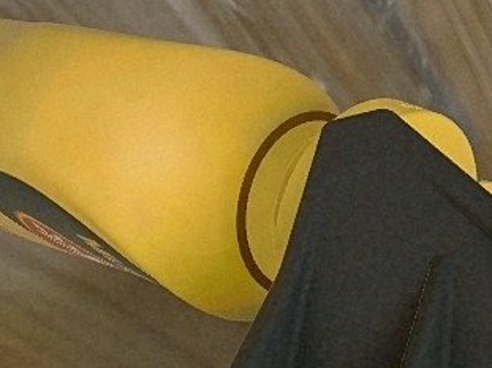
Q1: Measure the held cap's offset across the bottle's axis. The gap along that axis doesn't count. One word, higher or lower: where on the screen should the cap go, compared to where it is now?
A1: lower
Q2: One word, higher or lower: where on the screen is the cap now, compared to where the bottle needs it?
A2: higher
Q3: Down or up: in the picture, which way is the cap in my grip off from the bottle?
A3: up
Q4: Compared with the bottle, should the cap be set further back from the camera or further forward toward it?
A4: Further back
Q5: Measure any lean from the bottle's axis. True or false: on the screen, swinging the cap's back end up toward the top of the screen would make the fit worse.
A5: False
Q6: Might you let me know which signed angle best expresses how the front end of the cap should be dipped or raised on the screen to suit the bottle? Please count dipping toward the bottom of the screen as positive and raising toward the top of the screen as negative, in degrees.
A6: +8.8°
